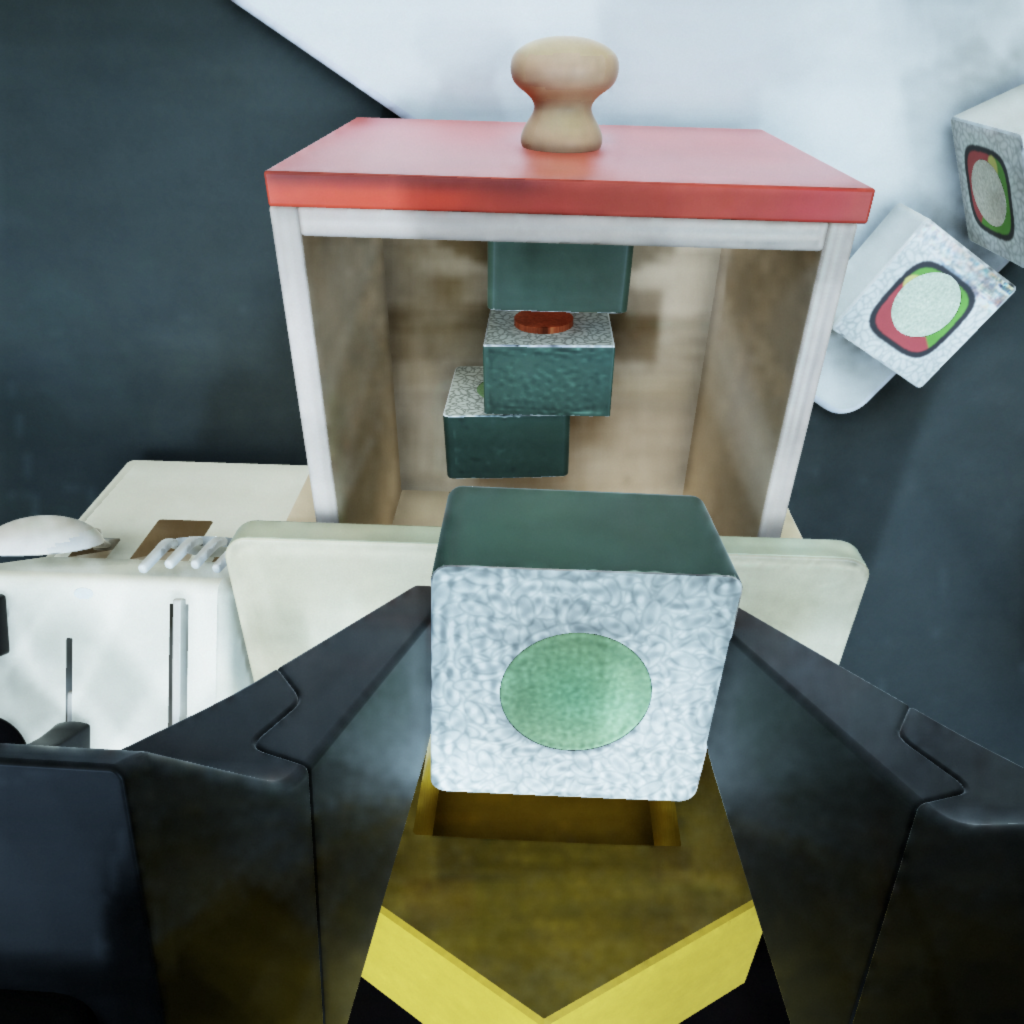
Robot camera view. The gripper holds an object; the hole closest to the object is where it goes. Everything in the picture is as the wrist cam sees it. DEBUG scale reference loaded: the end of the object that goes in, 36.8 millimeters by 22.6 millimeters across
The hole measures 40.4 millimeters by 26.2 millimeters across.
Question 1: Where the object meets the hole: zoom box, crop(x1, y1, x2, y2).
crop(220, 380, 810, 970)
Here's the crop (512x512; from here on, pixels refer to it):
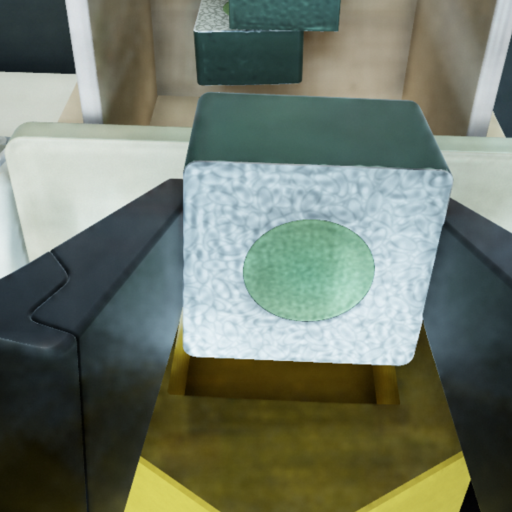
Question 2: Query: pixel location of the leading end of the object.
(295, 314)
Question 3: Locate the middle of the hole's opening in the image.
(283, 338)
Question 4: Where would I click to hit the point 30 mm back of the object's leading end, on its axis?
(308, 166)
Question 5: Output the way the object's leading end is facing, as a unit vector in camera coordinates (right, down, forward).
[-0.04, 0.89, 0.45]
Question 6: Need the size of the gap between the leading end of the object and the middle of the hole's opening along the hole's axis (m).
0.012 m
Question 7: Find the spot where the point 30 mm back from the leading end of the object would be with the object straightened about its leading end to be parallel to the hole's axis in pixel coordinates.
(304, 179)
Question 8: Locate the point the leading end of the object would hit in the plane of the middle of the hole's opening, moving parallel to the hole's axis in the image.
(292, 358)
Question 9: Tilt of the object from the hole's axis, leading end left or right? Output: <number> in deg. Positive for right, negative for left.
-1
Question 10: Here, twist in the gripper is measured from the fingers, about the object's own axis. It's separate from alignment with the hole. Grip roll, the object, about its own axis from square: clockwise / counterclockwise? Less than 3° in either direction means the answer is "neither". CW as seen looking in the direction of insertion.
neither
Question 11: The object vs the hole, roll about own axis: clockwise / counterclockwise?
counterclockwise
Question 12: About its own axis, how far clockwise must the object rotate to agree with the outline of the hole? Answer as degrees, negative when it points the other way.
2
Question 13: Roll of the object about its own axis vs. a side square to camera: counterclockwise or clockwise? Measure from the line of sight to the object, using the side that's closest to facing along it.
counterclockwise
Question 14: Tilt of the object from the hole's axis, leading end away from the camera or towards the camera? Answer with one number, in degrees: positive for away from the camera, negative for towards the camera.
-7
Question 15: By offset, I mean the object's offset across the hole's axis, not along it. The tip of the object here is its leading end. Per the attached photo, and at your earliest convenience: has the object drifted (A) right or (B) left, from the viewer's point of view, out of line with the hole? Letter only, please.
A
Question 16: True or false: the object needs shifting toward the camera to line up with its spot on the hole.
False
